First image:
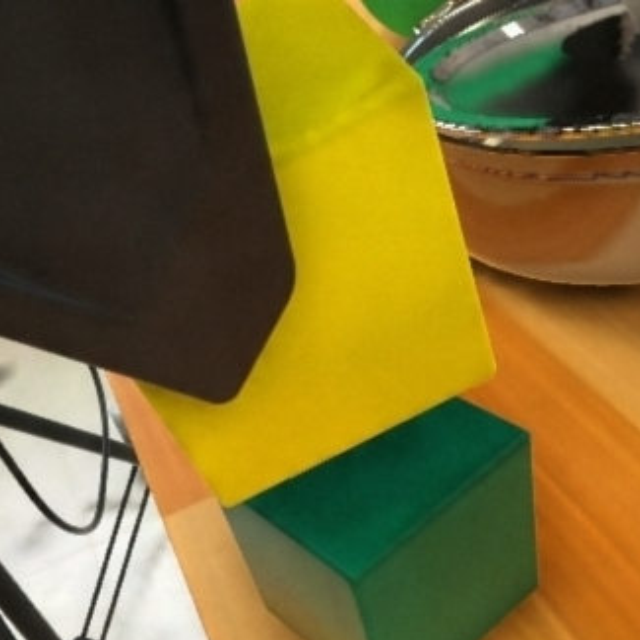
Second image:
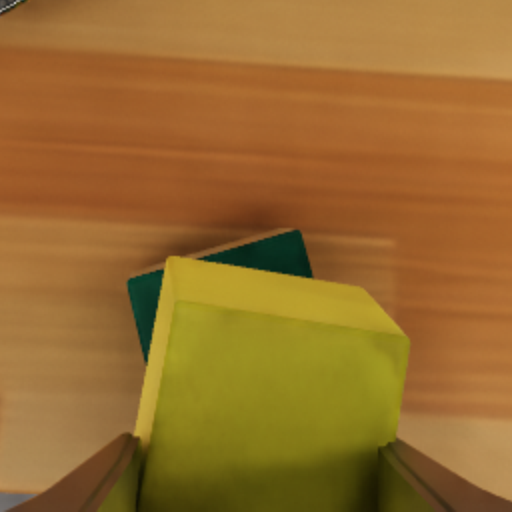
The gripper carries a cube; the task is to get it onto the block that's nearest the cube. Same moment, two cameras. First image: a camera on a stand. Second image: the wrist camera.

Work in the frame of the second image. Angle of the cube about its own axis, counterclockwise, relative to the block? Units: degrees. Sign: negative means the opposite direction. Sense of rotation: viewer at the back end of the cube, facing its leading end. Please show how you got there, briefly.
Across its leading end, its midline runs from (147, 359) to (348, 390)
Matched to the block, that would run from (148, 404) to (346, 346)
So it's rolled about 24° clockwise
=> -24

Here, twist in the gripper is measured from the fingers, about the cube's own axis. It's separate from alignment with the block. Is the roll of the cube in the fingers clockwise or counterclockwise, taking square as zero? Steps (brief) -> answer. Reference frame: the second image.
Across its leading end, its midline runs from (147, 359) to (348, 390)
Square in the fingers, that would run from (145, 378) to (349, 371)
So it's rolled about 10° clockwise
=> Clockwise

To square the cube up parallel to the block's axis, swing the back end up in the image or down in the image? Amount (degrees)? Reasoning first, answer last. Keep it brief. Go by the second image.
Leading end at (248, 375)
20 mm back along its center line: (264, 422)
If it were straight, that would be at (259, 395)
The difference has a component of 26.6 px down in the image
At about 8.56 px/mm, that's 26.6 / 8.56 = 3.1 mm
Its back end leans asin(3.1 / 20) = 9° that way, so its leading end points up in the image
=> Up, 9°

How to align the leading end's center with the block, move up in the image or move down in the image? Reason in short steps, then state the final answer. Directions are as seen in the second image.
Leading end at (248, 375), block at (237, 347)
Gap along the axis ≈ 14.7 mm
Pushed straight on, it lands at (242, 362)
Its miss has a component of 15.3 px down in the image
Scale that way ≈ 6.89 px/mm
Offset = 15.3 / 6.89 = 2.2 mm
=> Up

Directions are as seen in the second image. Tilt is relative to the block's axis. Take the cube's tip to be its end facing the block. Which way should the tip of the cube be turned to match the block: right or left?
Right

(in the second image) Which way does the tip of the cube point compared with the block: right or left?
Left

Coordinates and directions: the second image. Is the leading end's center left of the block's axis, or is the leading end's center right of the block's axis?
Right

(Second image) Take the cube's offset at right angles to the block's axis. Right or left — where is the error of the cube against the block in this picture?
Right
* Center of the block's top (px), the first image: (361, 449)
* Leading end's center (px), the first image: (319, 360)
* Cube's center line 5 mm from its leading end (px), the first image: (302, 324)
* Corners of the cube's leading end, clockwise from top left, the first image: (176, 346), (397, 231), (500, 377), (226, 513)
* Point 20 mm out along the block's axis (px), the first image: (323, 305)
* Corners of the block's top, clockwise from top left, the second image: (124, 277), (302, 227), (352, 418), (168, 474)
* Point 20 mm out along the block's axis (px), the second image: (246, 363)
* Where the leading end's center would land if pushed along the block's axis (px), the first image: (347, 461)

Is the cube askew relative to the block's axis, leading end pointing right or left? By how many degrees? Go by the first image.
Right, 8°

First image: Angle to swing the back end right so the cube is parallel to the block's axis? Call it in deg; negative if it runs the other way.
8
